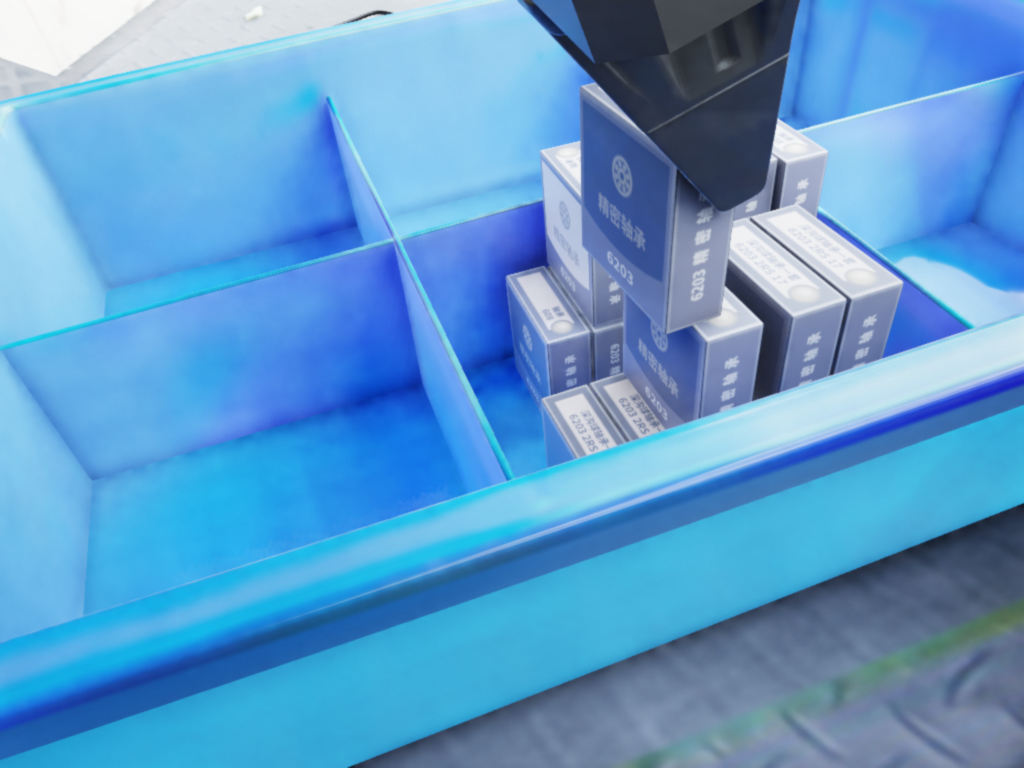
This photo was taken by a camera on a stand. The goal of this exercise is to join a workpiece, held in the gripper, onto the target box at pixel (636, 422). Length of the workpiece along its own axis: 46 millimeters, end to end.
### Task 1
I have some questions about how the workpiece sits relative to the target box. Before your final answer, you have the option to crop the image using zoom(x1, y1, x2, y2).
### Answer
zoom(380, 140, 860, 620)
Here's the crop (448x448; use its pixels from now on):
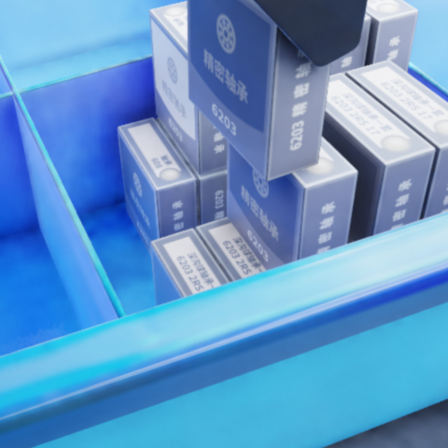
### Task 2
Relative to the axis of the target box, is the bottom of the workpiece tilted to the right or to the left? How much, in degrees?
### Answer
1° left
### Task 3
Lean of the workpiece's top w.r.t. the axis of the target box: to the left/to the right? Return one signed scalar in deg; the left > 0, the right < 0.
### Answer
-1
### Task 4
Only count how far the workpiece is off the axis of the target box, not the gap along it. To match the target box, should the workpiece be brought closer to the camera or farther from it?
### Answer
Closer
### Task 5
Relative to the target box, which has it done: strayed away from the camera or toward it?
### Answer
away
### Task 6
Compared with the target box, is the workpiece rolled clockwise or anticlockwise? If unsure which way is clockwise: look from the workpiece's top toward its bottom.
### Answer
anticlockwise
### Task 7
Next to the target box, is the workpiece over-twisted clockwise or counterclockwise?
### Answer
counterclockwise
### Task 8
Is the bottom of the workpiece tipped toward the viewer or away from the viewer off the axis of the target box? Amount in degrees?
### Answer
1° away
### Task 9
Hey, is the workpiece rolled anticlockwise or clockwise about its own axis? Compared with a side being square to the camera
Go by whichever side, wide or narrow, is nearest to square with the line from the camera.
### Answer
anticlockwise
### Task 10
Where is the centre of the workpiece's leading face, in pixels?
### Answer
(248, 129)
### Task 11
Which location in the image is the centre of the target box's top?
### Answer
(239, 263)
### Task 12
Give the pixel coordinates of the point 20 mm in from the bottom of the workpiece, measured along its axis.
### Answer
(252, 67)
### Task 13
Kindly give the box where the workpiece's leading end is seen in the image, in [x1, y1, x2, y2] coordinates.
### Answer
[187, 85, 319, 183]
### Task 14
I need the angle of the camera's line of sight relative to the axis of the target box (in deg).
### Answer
45
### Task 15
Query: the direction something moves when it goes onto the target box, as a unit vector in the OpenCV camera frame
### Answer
[0.09, 0.74, 0.66]
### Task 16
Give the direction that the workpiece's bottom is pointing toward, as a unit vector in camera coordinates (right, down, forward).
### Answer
[0.07, 0.74, 0.67]
